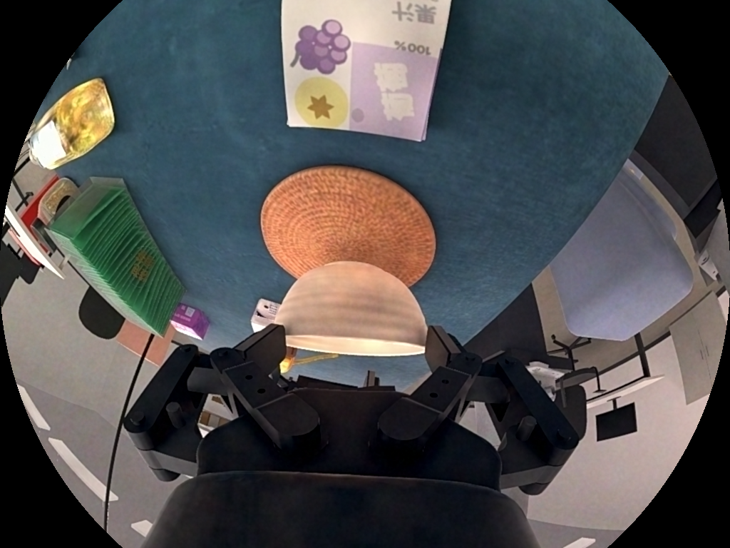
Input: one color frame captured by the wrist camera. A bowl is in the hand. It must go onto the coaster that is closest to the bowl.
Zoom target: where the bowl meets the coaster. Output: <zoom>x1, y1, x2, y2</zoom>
<zoom>200, 0, 610, 410</zoom>
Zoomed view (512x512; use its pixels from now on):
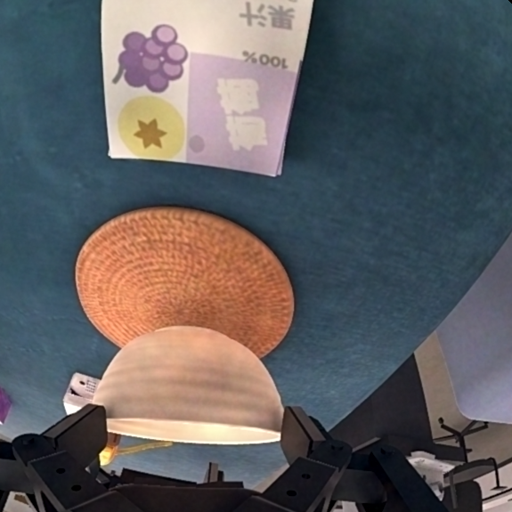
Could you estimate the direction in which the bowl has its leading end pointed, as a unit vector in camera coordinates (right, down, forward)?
[0.07, -0.92, 0.39]
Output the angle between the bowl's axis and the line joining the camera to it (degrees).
67°
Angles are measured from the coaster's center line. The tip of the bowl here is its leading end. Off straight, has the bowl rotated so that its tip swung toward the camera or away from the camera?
Toward the camera
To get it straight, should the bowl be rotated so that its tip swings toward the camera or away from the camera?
Away from the camera
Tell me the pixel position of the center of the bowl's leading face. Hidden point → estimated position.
[190, 343]
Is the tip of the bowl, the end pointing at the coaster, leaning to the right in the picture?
No
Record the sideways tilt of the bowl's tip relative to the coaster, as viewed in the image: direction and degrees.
Left, 7°
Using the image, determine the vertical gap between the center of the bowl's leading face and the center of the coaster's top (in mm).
25.8 mm
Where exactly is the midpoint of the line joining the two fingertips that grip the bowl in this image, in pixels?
[192, 417]
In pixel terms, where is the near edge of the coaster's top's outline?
[199, 217]
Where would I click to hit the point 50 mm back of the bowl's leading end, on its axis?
[183, 422]
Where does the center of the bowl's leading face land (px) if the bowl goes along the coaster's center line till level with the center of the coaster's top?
[197, 313]
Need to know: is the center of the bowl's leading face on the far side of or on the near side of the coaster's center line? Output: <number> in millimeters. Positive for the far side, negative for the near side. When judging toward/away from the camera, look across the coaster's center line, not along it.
-3.8
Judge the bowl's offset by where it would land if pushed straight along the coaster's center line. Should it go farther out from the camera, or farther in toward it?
Farther out from the camera, 3.8 mm.
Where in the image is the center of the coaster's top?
[178, 312]
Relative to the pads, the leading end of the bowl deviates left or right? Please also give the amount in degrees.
right, 2°
